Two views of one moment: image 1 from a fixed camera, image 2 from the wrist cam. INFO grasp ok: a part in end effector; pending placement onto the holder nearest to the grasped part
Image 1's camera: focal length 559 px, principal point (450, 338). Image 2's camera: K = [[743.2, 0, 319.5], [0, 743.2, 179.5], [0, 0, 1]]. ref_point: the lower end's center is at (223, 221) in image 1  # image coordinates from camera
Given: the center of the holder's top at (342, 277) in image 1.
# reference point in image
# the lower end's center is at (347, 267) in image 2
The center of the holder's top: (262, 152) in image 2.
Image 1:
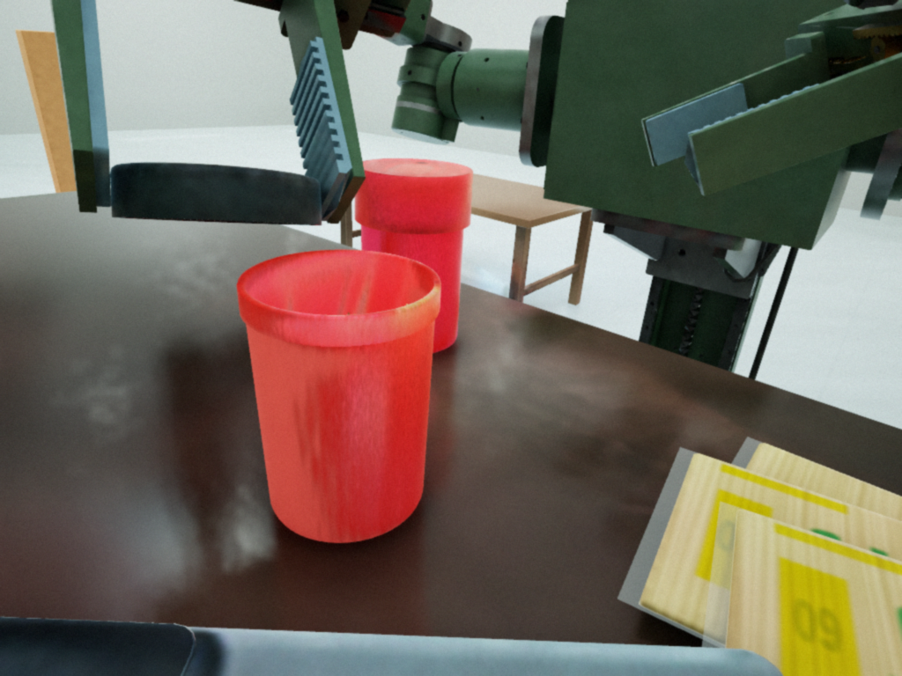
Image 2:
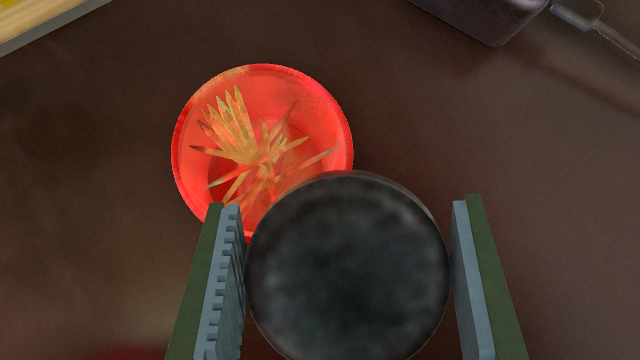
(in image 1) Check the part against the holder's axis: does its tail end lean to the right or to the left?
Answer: Right
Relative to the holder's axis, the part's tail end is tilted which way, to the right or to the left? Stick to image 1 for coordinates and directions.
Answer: Right
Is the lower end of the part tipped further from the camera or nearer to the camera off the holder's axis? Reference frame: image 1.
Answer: Nearer
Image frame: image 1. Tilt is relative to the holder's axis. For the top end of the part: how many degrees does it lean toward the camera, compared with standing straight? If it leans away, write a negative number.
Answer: -15°
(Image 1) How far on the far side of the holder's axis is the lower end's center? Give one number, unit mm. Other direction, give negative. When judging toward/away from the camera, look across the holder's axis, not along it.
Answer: 26.1
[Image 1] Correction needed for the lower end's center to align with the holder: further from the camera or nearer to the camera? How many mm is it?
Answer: Nearer, 26.1 mm
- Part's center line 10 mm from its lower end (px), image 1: (222, 183)
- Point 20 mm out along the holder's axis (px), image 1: (339, 198)
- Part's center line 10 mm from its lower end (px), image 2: (346, 278)
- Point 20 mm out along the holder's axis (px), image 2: (261, 141)
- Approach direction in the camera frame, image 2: [-0.06, 0.10, 0.99]
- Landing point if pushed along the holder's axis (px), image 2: (344, 267)
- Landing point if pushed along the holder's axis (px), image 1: (227, 251)
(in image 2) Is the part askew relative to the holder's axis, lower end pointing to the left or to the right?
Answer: Right
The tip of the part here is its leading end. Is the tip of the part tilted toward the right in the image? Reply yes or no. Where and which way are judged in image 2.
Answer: yes
